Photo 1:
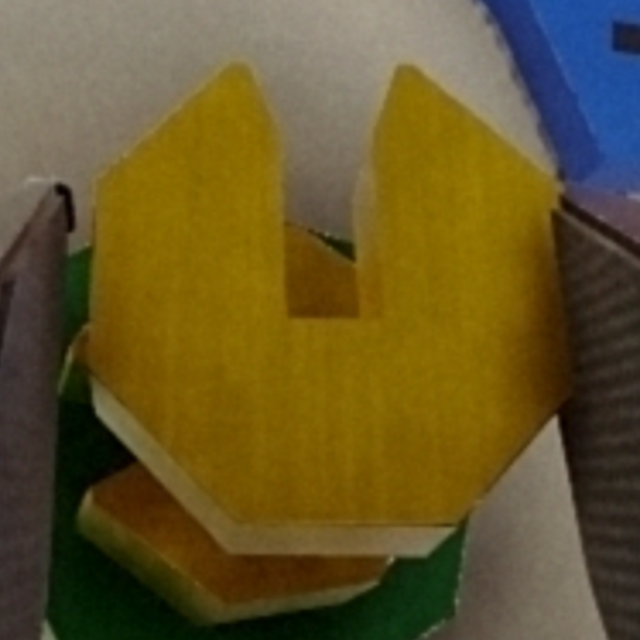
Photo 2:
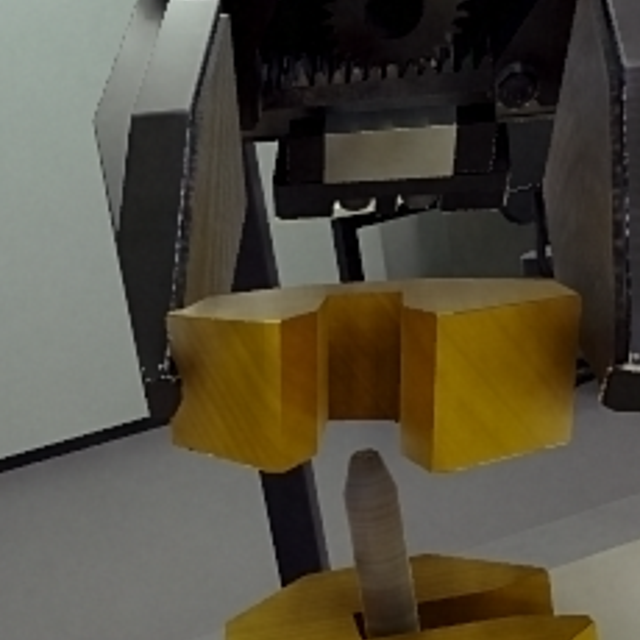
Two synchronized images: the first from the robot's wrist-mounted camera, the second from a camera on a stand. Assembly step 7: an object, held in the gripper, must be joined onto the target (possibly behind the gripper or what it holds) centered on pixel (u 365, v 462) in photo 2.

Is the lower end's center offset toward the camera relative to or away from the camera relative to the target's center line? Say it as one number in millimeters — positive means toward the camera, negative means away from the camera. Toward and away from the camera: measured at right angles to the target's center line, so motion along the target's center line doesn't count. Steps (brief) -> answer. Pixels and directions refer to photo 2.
Photo 2: lower end at [362, 427], target at [365, 462]
Photo 1: lower end at [316, 326], target at [308, 338]
Let g be the gap along the axis, d the offset away from photo 2's camera, and s the offset to the right in photo 2
s ≈ 0.2 mm
In photo 2 it looks 3.5 mm out along the axis: 0.96 g + 0.27 d = 3.5
In photo 1 it looks 1.2 mm out along the axis: 0.41 g - 0.69 d - 0.6 s = 1.2
Solving: g = 3.6 mm, d = 0.2 mm
Answer: -0.2
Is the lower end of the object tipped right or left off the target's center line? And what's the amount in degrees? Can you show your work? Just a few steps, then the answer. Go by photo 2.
Lower end at [362, 427]
10 mm back along its center line: [363, 327]
If it were straight, that would be at [346, 329]
The difference has a component of 17.1 px right
At about 10.67 px/mm, that's 17.1 / 10.67 = 1.6 mm
Its top leans asin(1.6 / 10) = 9° that way, so its lower end points left
Answer: Left, 9 deg
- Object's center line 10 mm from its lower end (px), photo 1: [329, 286]
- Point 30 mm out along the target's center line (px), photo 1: [420, 188]
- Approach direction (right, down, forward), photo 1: [-0.15, 0.51, 0.85]
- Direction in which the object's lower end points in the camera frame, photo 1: [0.01, 0.48, 0.87]
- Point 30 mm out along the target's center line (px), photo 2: [316, 156]
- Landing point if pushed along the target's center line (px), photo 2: [367, 461]
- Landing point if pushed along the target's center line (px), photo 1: [305, 340]
